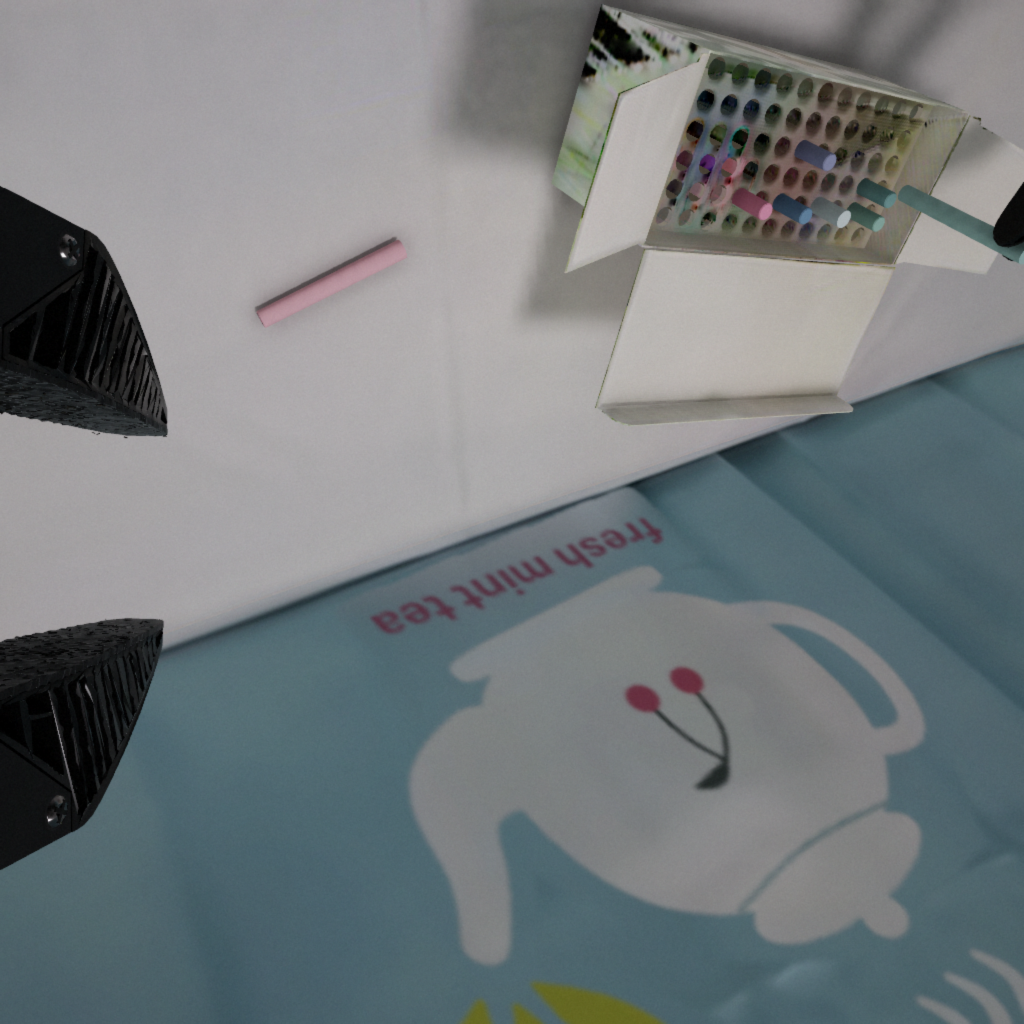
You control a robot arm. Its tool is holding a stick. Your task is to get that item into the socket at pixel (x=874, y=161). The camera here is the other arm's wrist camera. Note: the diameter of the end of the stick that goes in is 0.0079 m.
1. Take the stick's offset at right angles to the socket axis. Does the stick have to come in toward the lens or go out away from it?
out

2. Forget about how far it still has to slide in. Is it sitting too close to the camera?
Yes

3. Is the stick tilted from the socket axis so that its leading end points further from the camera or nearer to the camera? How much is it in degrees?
0°
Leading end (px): [903, 192]
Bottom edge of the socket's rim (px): [869, 170]
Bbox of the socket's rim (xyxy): [867, 152, 881, 170]
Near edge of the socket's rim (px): [869, 159]
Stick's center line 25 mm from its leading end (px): [944, 213]
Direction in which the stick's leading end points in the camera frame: [-0.47, -0.60, 0.64]
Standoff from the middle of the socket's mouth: 26 mm
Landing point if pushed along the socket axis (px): [864, 173]
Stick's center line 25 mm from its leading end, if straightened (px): [944, 212]
